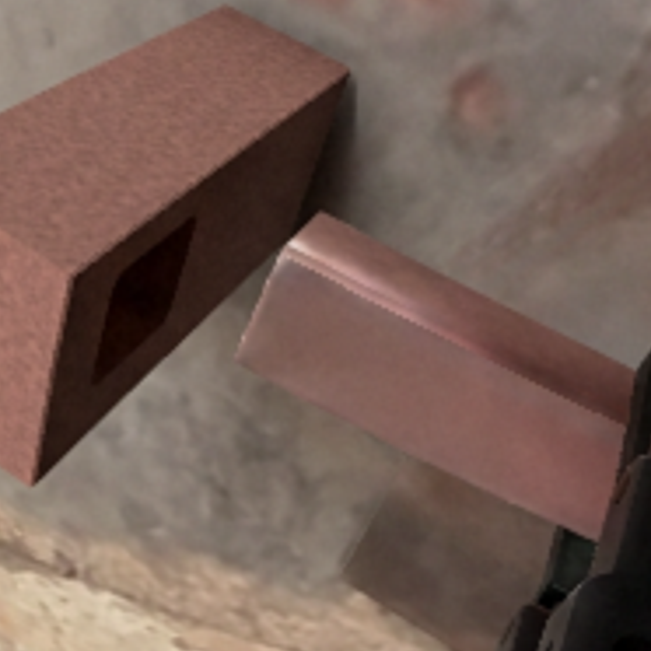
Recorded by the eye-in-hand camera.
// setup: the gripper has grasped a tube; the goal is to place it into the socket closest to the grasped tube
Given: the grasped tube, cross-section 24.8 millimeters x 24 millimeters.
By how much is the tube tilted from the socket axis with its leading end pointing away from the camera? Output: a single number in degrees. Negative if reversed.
-4
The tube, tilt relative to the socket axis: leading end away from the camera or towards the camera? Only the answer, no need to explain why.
towards
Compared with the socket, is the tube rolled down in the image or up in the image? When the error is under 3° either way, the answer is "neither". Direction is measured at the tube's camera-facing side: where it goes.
up
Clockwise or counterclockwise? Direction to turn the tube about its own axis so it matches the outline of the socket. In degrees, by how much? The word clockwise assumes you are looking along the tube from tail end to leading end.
counterclockwise, 10°
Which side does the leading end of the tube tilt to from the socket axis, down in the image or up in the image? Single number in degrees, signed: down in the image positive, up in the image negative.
1
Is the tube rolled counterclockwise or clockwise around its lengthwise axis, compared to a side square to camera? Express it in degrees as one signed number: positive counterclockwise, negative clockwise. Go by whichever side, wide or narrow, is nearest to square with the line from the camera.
27
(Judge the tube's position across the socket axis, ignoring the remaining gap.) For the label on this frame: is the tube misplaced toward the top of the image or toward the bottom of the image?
Top
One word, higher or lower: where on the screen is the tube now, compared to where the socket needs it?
higher
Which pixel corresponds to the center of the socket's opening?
[144, 300]
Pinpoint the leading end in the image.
[277, 284]
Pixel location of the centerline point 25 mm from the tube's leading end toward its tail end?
[405, 351]
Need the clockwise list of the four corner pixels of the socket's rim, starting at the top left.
[115, 276], [200, 209], [168, 319], [88, 393]
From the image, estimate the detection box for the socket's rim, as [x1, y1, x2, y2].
[88, 209, 200, 393]
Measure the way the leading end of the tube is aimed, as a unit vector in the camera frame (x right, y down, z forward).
[-0.89, -0.45, 0.03]
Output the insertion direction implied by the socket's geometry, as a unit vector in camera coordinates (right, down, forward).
[-0.89, -0.45, 0.11]
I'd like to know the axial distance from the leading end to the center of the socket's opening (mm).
19.2 mm
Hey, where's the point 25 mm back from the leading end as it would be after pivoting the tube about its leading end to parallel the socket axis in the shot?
[404, 353]
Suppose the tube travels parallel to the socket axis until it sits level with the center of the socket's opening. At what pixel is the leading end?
[186, 232]
